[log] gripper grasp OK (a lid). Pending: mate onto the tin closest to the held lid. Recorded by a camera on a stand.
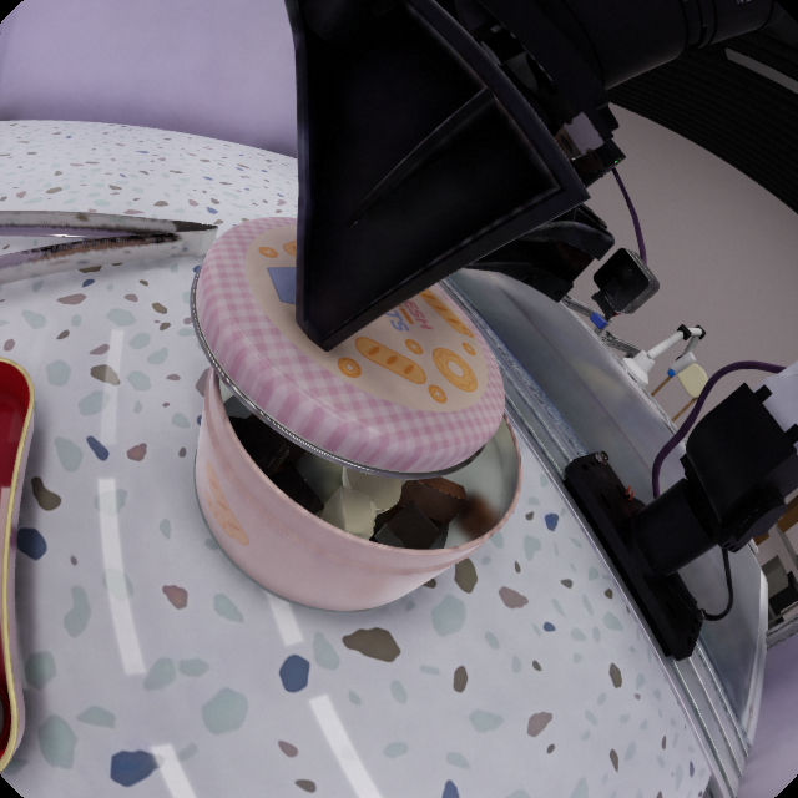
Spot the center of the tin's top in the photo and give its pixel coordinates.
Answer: [389, 391]
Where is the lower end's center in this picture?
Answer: [359, 329]
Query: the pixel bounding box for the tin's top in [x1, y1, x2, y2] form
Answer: [214, 291, 523, 555]
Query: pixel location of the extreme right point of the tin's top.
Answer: [523, 470]
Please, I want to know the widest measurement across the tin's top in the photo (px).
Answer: 341 px
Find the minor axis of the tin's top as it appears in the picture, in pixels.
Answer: 220 px
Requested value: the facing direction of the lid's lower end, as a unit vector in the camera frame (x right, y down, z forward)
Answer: [-0.53, 0.62, 0.58]
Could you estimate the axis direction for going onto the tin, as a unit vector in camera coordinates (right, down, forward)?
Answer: [-0.46, 0.67, 0.58]
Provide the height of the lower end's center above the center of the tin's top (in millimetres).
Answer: 7.7 mm
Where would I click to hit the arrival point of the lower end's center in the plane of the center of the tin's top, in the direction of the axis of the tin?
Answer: [352, 343]
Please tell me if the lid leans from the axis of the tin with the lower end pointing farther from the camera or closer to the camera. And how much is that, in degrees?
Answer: Farther, 1°
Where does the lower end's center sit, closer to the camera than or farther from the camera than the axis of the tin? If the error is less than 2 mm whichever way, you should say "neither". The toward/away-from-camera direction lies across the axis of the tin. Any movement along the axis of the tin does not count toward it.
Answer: Farther
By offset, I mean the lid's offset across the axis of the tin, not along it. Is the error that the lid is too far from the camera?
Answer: Yes
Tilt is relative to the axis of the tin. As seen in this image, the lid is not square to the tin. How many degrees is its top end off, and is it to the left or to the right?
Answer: 4 degrees, to the right
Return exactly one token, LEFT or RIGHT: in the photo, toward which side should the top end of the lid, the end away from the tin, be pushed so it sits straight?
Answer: LEFT
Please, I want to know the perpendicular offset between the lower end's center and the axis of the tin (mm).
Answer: 28.0 mm
